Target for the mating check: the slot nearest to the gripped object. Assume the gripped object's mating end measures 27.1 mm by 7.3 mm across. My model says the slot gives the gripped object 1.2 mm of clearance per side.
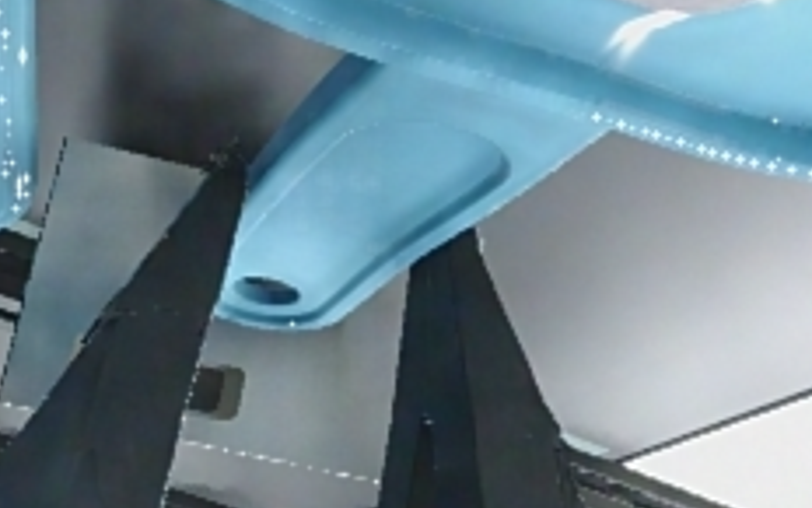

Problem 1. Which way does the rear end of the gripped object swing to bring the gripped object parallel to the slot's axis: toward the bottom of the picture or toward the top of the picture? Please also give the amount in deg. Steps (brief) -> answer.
Leading end at (240, 306)
50 mm back along its center line: (362, 197)
If it were straight, that would be at (283, 278)
The difference has a component of 85.7 px toward the top of the picture
At about 7.98 px/mm, that's 85.7 / 7.98 = 10.7 mm
Its rear end leans asin(10.7 / 50) = 12° that way, so its leading end points toward the bottom of the picture
Final answer: Down, 12°
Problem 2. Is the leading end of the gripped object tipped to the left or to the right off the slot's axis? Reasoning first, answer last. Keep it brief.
Leading end at (240, 306)
50 mm back along its center line: (362, 197)
If it were straight, that would be at (283, 278)
The difference has a component of 82.5 px to the right
At about 7.91 px/mm, that's 82.5 / 7.91 = 10.4 mm
Its rear end leans asin(10.4 / 50) = 12° that way, so its leading end points to the left
Final answer: Left
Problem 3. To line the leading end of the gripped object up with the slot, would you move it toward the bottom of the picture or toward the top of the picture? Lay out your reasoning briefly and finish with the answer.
Leading end at (240, 306), slot at (156, 379)
Gap along the axis ≈ 2.2 mm
Pushed straight in, it lands at (239, 307)
Its miss has a component of 72.1 px toward the top of the picture
Scale that way ≈ 5.93 px/mm
Offset = 72.1 / 5.93 = 12.2 mm
Final answer: Down
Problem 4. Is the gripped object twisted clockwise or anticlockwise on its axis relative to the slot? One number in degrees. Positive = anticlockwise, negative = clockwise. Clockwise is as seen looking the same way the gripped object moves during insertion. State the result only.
-1
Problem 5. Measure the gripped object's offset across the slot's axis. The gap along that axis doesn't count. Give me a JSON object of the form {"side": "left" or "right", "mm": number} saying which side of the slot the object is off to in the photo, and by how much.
{"side": "right", "mm": 13.8}
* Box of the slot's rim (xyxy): [62, 331, 247, 425]
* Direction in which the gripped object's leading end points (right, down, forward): [-0.35, 0.37, 0.86]
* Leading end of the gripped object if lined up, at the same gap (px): (156, 379)
